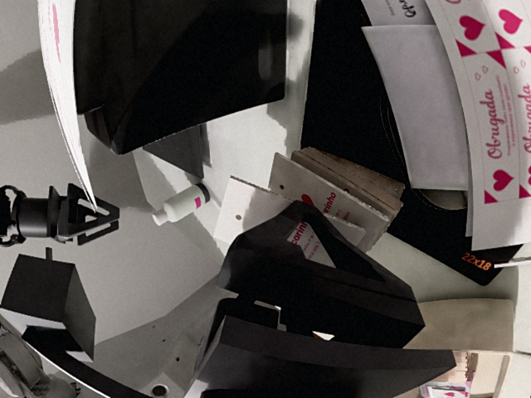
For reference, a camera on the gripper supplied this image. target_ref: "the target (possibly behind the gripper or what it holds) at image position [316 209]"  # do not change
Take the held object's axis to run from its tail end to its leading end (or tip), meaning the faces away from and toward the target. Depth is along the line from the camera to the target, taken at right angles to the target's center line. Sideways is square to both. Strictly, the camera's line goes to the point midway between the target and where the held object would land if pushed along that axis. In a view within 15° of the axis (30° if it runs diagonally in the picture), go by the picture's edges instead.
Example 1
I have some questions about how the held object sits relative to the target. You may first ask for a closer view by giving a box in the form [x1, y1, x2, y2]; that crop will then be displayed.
[160, 70, 480, 390]
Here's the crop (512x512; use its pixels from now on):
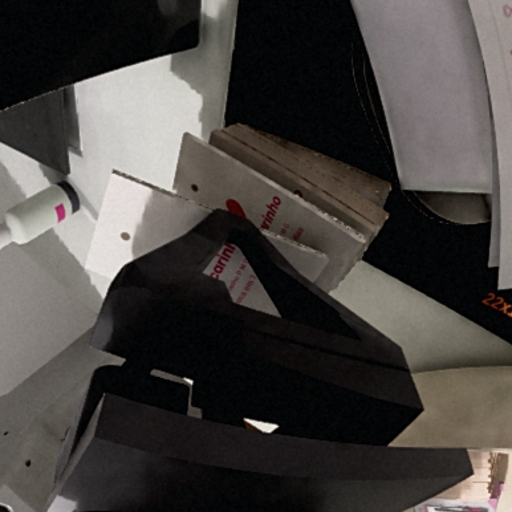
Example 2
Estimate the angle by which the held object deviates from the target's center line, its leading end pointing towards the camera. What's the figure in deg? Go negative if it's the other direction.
-21
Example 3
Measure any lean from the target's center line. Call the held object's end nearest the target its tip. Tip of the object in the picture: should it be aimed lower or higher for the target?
lower
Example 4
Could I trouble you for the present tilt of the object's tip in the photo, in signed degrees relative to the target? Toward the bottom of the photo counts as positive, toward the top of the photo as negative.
-21°
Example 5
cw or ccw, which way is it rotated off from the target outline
cw
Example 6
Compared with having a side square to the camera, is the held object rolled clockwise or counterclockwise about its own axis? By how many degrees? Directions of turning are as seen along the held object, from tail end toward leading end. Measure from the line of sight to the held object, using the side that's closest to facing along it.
13° clockwise
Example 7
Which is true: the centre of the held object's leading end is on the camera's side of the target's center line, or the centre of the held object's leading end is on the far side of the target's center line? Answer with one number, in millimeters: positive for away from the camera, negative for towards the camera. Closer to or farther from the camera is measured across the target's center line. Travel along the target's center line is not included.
3.7
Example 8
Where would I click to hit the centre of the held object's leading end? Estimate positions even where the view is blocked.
(201, 261)
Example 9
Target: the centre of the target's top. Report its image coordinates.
(250, 224)
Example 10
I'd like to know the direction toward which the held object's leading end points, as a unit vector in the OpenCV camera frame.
[0.19, -0.47, 0.86]
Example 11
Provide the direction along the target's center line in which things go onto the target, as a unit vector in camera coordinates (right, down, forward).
[0.64, -0.45, 0.62]
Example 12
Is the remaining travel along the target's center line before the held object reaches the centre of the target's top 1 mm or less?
no
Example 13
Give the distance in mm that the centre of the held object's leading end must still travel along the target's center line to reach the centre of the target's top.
31.0 mm
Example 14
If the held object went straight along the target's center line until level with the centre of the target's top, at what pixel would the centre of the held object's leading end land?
(241, 223)
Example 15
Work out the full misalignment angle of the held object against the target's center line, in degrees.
30
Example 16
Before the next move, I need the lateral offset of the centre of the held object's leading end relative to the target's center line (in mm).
4.6
